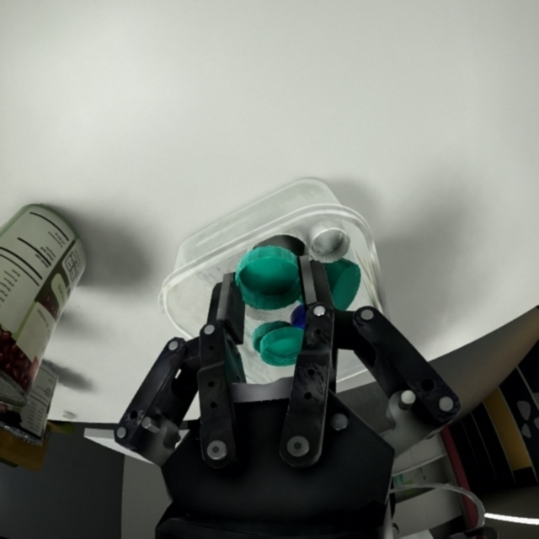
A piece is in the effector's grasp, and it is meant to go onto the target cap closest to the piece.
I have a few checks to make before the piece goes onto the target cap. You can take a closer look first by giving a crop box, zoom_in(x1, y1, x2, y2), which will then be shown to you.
zoom_in(210, 190, 360, 340)
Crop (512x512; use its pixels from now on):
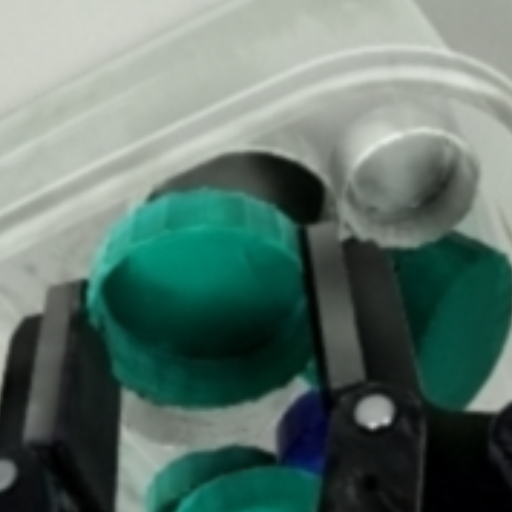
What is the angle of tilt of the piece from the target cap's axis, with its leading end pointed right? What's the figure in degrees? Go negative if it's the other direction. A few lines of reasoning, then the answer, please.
Leading end at [205, 279]
10 mm back along its center line: [206, 318]
If it were straight, that would be at [212, 318]
The difference has a component of 6.3 px left
At about 6.02 px/mm, that's 6.3 / 6.02 = 1.0 mm
Its tail end leans asin(1.0 / 10) = 6° that way, so its leading end points right
Answer: 6
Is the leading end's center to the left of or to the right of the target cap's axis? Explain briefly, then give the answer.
Leading end at [205, 279], target cap at [238, 239]
Gap along the axis ≈ 10.5 mm
Pushed straight on, it lands at [199, 242]
Its miss has a component of 39.3 px left
Scale that way ≈ 5.46 px/mm
Offset = 39.3 / 5.46 = 7.2 mm
Answer: Left
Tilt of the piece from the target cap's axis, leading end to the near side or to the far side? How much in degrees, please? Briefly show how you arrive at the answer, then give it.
If it were straight, the piece would be seen about 41° from end-on
It's seen about 40° from end-on
Its tail end leans 41 - 40 = 1° to the near side, so its leading end points to the far side
Answer: Far side, 1 degree
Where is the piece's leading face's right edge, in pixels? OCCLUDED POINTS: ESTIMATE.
[319, 264]
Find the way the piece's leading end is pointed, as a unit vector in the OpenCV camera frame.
[-0.01, -0.63, 0.77]
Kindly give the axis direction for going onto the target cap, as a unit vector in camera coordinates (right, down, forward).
[-0.11, -0.64, 0.76]
